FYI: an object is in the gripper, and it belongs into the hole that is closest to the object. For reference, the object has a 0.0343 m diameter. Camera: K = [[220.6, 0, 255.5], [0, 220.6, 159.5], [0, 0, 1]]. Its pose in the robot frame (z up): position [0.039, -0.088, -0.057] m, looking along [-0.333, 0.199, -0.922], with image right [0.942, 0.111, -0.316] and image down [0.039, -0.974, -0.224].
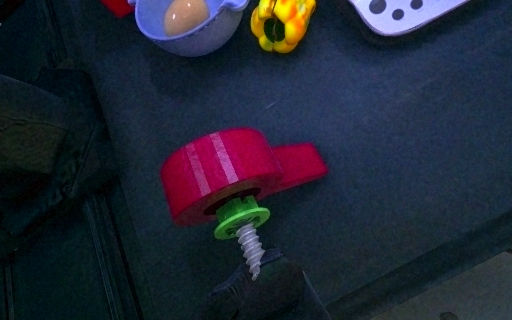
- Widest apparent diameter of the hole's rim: 63 px
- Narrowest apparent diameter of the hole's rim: 14 px
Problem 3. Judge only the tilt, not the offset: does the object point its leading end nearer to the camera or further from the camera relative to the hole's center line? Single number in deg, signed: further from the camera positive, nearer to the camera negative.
10
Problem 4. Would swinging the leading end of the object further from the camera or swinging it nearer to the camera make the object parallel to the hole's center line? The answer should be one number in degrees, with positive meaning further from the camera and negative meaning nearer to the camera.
-10
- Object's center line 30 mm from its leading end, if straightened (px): (255, 255)
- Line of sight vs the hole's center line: 77°
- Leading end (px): (236, 206)
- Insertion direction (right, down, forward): [-0.40, -0.85, 0.34]
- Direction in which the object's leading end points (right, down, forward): [-0.39, -0.77, 0.50]
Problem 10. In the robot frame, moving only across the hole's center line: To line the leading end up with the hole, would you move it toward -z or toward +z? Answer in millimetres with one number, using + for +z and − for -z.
2
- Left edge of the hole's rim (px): (203, 214)
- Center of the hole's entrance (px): (233, 202)
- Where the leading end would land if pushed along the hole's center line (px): (234, 202)
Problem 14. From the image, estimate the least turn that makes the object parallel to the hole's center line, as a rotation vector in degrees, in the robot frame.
[8, 5, -3]
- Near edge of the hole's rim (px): (230, 194)
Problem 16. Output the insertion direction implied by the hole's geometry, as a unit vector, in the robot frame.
[-0.53, 0.85, 0.00]
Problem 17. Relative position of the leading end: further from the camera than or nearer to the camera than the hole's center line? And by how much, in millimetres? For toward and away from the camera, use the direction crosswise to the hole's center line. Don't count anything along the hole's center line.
Can't tell exactly from this view: probably between 3 mm nearer and 9 mm further. I'd look again from closer, or from another side.
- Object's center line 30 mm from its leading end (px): (254, 255)
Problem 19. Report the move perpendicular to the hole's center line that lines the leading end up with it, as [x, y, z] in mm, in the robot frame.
[0.0, 0.0, 1.7]
